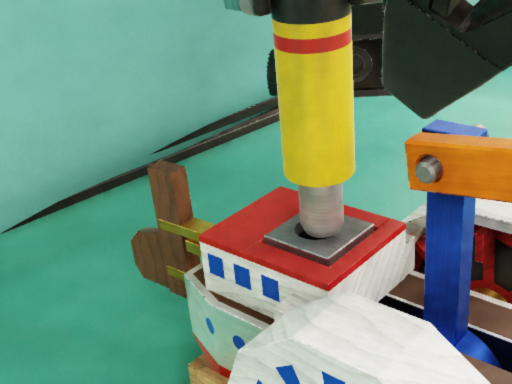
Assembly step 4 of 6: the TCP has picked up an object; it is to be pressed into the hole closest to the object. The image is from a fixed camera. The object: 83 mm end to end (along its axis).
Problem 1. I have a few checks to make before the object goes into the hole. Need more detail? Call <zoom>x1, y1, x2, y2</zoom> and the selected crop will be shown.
<zoom>210, 40, 450, 280</zoom>
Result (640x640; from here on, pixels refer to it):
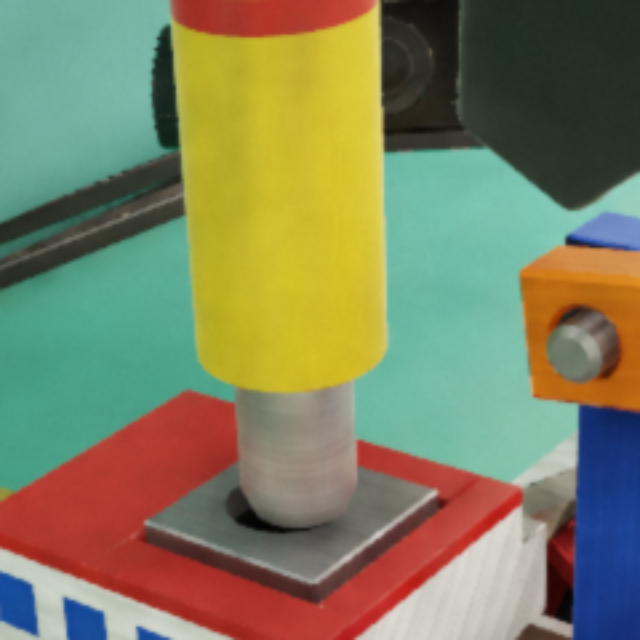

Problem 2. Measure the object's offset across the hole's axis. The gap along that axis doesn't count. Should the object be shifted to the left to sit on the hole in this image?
Yes

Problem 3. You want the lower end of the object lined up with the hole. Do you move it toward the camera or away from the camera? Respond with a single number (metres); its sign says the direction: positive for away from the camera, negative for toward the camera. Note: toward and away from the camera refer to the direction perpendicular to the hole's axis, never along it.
0.0024

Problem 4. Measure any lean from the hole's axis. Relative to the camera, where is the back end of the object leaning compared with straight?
Toward the camera

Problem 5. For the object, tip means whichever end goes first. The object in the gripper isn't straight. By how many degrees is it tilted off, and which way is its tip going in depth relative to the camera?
2.6°, tip away from the camera

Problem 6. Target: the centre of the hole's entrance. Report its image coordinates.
(284, 502)

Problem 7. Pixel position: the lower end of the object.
(299, 502)

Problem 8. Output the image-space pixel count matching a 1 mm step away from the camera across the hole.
4.0

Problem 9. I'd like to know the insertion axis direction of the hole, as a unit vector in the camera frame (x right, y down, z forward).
[0.09, 0.89, 0.44]

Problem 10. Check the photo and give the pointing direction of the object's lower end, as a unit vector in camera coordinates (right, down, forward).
[0.09, 0.87, 0.48]

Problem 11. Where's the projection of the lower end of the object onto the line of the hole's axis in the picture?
(284, 493)

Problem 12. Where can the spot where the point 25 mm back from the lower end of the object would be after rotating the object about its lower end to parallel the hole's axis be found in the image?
(290, 313)

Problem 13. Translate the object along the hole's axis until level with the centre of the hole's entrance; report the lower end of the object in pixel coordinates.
(300, 511)
